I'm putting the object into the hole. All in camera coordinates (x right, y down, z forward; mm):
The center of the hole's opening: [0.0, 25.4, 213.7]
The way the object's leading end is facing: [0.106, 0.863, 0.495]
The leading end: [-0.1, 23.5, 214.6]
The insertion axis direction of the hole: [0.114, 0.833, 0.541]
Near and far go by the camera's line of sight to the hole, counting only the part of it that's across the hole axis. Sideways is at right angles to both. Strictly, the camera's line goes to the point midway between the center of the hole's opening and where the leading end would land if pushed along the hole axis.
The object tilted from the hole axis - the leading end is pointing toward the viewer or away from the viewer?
Toward
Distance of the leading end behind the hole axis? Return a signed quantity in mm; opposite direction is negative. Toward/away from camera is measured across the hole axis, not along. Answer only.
+2
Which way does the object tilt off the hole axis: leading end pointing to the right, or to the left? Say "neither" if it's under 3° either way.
neither
